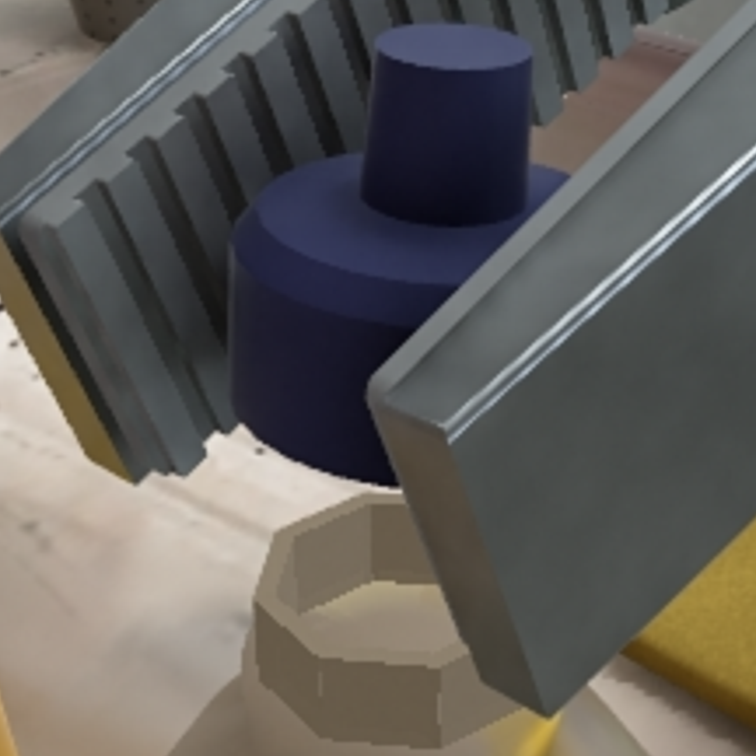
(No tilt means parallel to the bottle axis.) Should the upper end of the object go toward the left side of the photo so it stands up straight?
Yes

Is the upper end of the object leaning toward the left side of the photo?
No

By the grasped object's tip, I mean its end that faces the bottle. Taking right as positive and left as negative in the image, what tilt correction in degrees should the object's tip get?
4°

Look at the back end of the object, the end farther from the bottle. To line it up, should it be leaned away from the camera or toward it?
Toward it

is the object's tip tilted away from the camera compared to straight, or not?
no

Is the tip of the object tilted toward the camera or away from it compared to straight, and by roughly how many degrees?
Toward the camera, 6°

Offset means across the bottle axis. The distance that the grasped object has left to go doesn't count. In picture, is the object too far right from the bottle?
Yes

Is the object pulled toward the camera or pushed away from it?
pulled

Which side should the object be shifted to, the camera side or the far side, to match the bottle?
The far side, 1 mm.

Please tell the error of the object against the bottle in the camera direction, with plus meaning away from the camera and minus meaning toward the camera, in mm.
-1 mm
